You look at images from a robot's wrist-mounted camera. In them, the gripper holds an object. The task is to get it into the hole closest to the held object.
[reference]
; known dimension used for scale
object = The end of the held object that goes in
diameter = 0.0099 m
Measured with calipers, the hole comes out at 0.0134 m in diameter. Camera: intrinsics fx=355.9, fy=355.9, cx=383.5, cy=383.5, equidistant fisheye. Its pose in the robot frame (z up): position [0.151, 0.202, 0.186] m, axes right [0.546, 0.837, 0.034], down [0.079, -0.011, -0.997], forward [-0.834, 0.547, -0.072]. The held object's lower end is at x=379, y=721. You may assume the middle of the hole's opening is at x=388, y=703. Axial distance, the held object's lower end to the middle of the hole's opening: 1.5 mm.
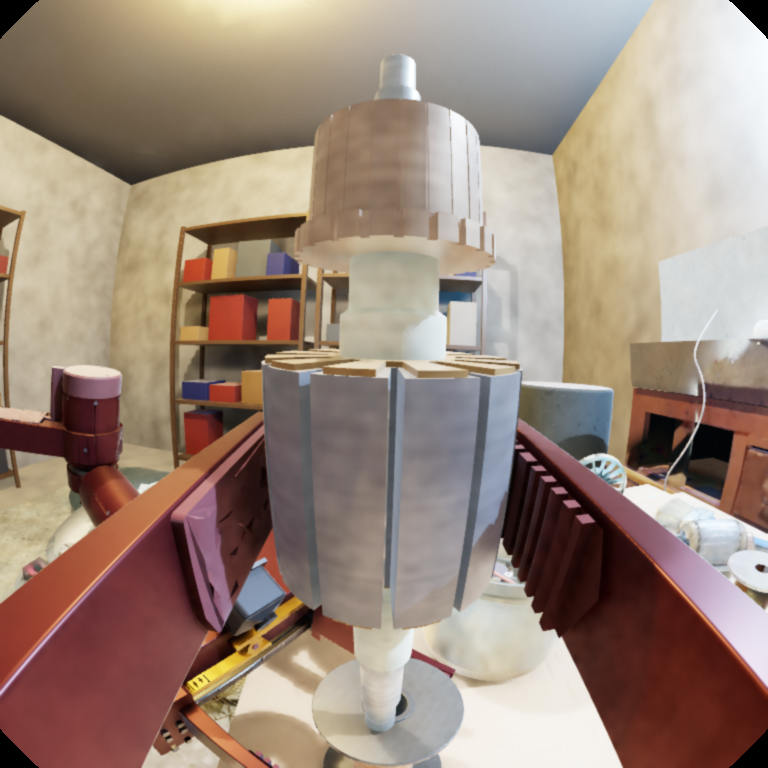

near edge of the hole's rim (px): x=387, y=717
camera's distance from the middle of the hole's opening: 14.7 cm
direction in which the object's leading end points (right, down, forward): [-0.02, 0.99, 0.15]
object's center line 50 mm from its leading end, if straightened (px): x=385, y=628
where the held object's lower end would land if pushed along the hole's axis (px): x=379, y=723
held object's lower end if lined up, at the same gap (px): x=388, y=701
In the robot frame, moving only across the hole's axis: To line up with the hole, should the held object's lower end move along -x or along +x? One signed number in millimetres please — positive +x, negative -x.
-6.5
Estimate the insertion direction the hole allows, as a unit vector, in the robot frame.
[0.00, 0.00, -1.00]
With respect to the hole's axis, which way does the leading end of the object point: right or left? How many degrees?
0°
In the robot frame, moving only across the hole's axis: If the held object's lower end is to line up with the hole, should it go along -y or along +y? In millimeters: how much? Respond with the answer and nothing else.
+y, 7.8 mm
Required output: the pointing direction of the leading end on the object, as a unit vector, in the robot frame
[-0.06, 0.05, -1.00]
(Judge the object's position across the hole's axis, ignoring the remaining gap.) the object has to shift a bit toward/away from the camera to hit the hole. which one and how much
away, 9.9 mm
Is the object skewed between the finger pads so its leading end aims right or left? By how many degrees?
0°
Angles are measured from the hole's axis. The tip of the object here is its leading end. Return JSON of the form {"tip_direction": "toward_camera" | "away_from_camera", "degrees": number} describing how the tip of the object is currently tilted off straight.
{"tip_direction": "away_from_camera", "degrees": 5}
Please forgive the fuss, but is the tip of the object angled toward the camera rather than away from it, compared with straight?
No
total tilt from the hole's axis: 5°
